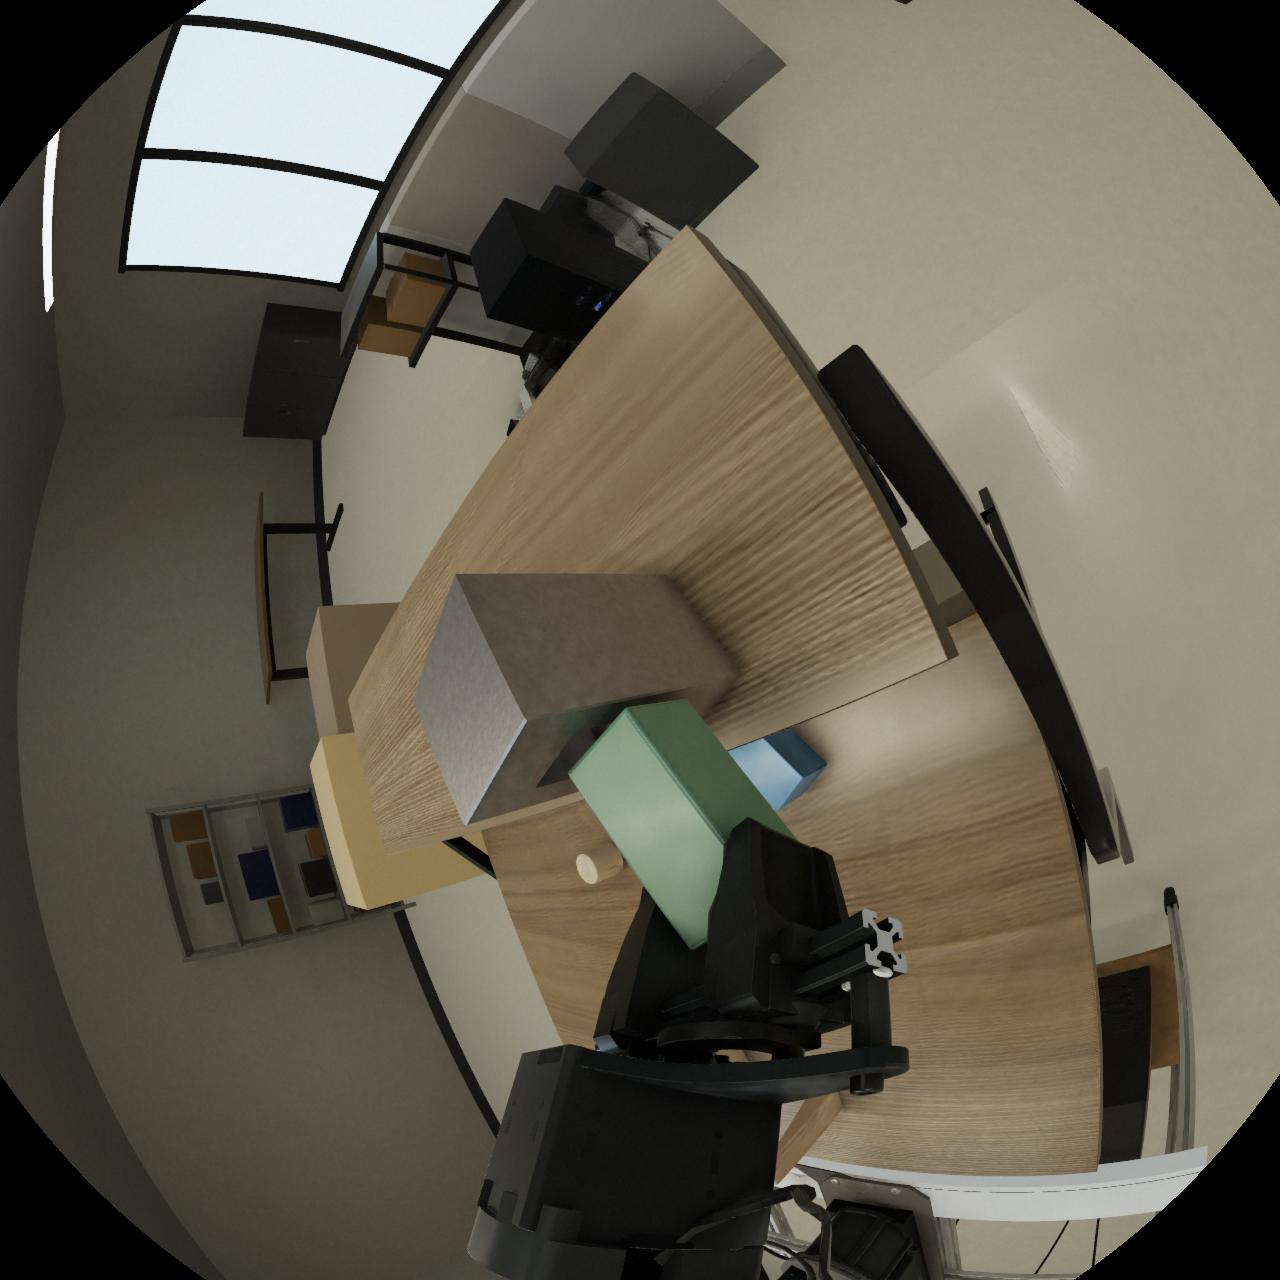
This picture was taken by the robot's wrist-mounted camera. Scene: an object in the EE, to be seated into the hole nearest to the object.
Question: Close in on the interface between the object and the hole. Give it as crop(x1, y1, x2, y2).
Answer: crop(470, 620, 780, 930)
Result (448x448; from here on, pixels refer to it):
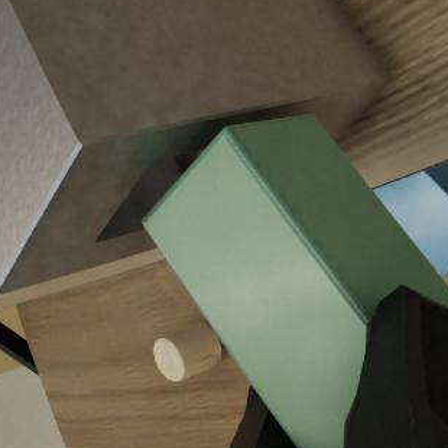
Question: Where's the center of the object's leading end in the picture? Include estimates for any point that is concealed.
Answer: (226, 165)
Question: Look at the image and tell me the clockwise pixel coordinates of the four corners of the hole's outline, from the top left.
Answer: (151, 161), (273, 132), (205, 211), (92, 244)
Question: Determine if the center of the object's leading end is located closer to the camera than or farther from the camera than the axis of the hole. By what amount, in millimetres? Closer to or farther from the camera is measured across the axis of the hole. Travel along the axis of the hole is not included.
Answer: 10.4 mm closer
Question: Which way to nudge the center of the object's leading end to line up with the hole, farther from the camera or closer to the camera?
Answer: farther
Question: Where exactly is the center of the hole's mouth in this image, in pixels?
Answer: (182, 189)
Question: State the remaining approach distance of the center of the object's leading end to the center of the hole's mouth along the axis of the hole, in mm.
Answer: 4.0 mm
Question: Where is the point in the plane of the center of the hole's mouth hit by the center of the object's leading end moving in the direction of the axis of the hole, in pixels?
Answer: (216, 150)
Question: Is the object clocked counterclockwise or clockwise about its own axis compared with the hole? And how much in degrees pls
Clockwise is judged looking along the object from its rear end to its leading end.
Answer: 11° clockwise
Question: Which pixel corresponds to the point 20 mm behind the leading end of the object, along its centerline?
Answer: (284, 245)
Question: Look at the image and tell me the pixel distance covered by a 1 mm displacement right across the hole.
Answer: 4.6
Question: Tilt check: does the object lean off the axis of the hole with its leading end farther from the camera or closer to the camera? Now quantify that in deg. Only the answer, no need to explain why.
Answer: 1° closer
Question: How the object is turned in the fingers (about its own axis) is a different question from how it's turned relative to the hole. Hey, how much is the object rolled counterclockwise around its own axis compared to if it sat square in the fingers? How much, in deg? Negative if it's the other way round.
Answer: -10
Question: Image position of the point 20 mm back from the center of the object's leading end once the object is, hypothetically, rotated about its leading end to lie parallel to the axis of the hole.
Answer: (278, 248)
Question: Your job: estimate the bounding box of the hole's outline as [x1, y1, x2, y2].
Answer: [92, 132, 273, 244]
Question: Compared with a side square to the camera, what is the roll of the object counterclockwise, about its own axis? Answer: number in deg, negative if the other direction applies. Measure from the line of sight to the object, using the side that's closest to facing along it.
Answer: +35
